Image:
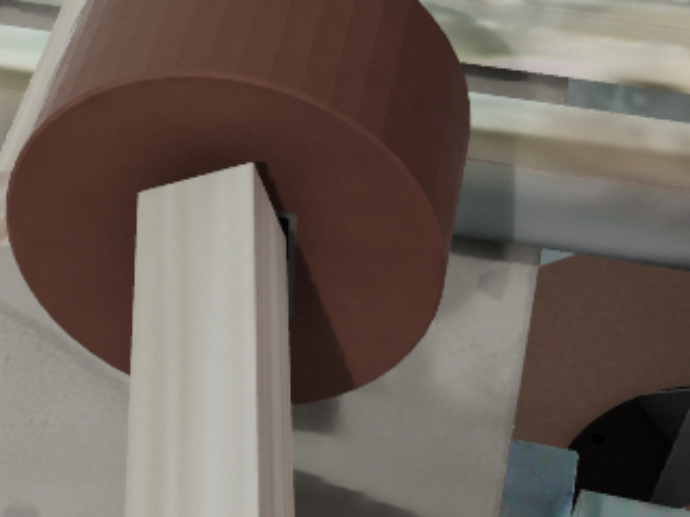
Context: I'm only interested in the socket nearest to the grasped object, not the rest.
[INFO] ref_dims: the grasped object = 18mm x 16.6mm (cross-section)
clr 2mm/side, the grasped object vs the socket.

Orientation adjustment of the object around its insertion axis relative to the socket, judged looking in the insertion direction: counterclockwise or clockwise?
clockwise
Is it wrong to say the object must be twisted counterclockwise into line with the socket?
Yes
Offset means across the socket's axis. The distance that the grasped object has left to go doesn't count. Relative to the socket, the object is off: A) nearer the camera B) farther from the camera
A
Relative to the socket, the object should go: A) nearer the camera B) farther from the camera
B
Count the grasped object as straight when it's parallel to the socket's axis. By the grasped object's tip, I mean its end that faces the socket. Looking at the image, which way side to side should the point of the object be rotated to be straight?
Right
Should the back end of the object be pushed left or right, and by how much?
Left, 12°
